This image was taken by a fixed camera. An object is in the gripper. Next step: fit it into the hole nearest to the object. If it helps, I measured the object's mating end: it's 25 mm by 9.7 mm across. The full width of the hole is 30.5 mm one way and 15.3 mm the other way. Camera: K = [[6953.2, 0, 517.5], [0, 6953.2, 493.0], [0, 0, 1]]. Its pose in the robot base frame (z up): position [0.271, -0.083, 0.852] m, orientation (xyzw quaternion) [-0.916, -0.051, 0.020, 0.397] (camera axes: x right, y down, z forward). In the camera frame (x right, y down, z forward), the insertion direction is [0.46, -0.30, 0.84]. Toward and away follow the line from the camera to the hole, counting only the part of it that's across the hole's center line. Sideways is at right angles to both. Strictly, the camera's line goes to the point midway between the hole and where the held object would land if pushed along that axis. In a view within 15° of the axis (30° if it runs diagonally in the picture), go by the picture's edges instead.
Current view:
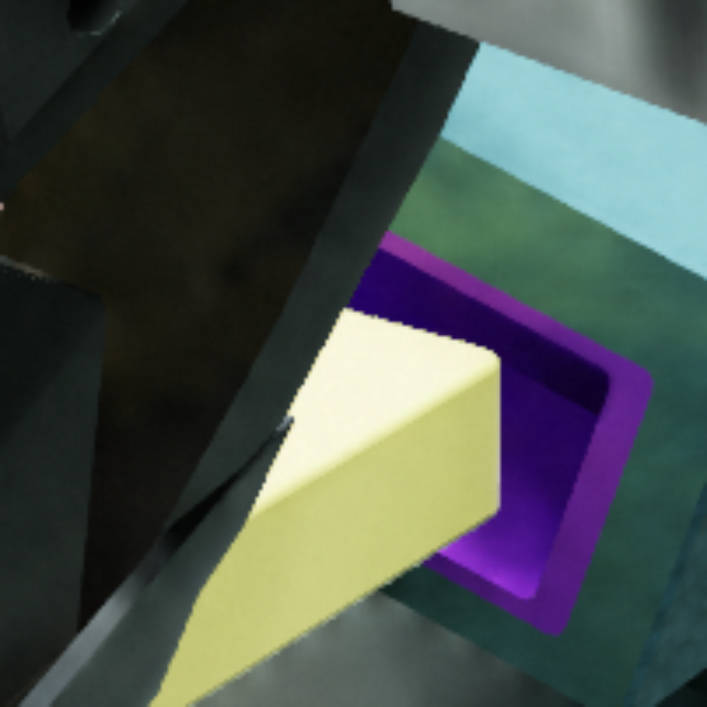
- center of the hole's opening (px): [345, 365]
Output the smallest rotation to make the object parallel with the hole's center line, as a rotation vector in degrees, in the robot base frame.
[-5, 4, 6]
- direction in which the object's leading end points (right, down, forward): [0.56, -0.35, 0.75]
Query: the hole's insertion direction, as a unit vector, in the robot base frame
[0.37, 0.86, -0.35]
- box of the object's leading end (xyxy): [147, 249, 511, 511]
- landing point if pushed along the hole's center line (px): [347, 366]
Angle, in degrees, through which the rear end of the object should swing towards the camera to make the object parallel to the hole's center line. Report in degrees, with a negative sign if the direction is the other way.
8.4
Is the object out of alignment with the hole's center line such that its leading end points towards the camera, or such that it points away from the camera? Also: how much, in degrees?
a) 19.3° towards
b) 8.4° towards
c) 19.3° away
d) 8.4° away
b
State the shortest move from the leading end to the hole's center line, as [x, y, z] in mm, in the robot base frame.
[-0.2, 0.1, 0.0]
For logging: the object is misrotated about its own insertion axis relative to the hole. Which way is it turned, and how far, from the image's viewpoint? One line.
counterclockwise 16.5 degrees
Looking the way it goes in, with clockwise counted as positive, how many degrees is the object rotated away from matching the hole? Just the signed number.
-16.5
